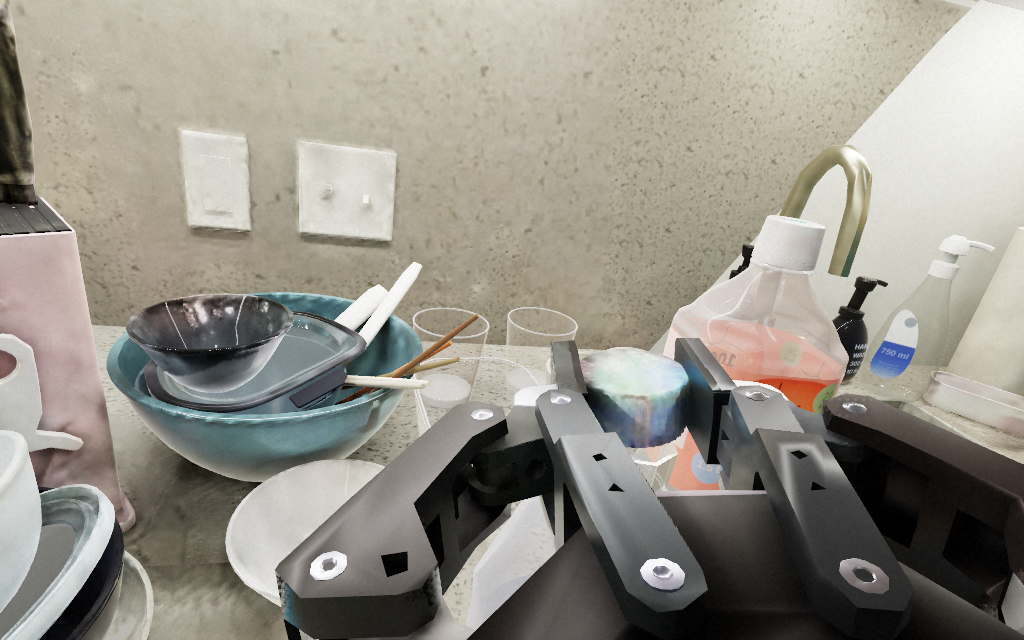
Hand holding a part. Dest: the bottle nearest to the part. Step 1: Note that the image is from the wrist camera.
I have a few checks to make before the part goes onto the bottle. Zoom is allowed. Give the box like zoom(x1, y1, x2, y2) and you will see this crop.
zoom(540, 340, 720, 520)
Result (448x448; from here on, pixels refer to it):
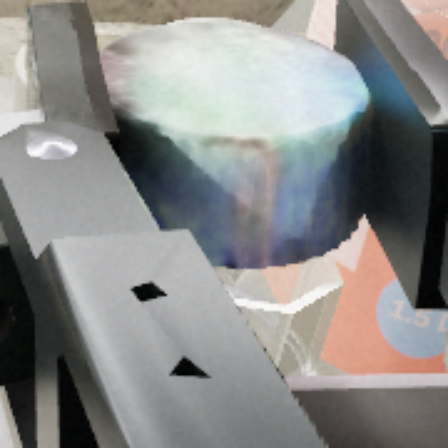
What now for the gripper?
Tilt the part's top 9.5° right, pivoting on its leading end. Move the part 2.3 mm right and 1.4 mm to the near side. Then guide it straight on.
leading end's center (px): (219, 192)
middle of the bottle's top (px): (227, 240)
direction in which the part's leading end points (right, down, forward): [0.02, 0.94, 0.35]
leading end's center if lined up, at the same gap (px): (237, 203)
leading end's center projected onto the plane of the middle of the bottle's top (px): (210, 229)
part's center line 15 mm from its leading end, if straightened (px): (248, 84)
